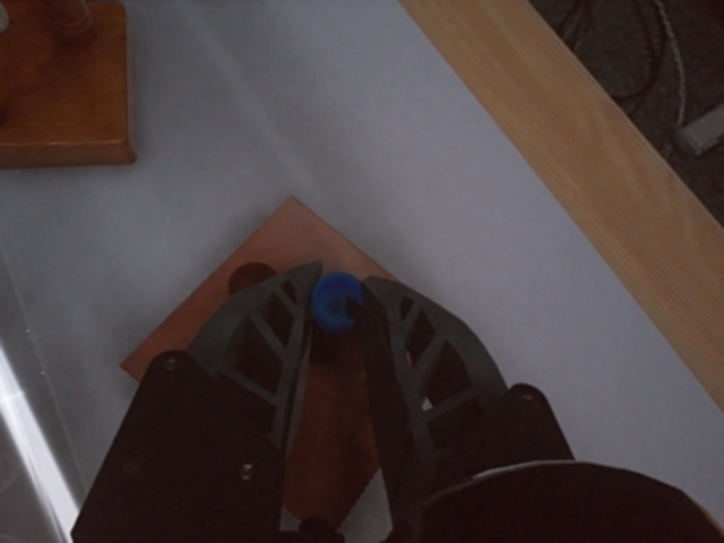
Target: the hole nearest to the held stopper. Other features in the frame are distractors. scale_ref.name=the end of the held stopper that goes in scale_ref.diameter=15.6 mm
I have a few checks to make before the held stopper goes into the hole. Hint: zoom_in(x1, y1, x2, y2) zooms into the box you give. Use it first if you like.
zoom_in(230, 230, 410, 410)
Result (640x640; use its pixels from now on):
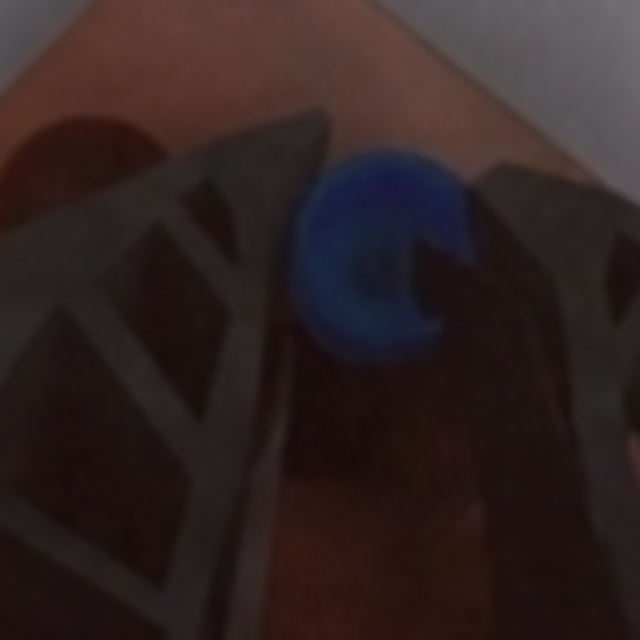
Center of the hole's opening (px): (313, 385)
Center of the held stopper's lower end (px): (363, 304)
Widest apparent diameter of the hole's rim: 189 px
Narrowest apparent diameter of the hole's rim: 185 px
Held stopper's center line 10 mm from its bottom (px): (377, 275)
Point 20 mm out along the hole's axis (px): (336, 337)
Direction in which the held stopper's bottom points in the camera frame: [-0.19, 0.33, 0.92]
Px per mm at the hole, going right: 10.9
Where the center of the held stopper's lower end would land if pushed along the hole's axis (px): (360, 310)
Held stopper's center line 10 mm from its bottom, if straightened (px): (377, 276)
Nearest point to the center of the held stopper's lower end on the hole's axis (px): (315, 380)

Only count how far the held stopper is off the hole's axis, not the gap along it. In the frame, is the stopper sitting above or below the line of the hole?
Above

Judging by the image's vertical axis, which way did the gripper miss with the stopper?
Up

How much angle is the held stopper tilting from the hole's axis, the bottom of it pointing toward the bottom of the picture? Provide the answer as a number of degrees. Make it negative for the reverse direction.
0
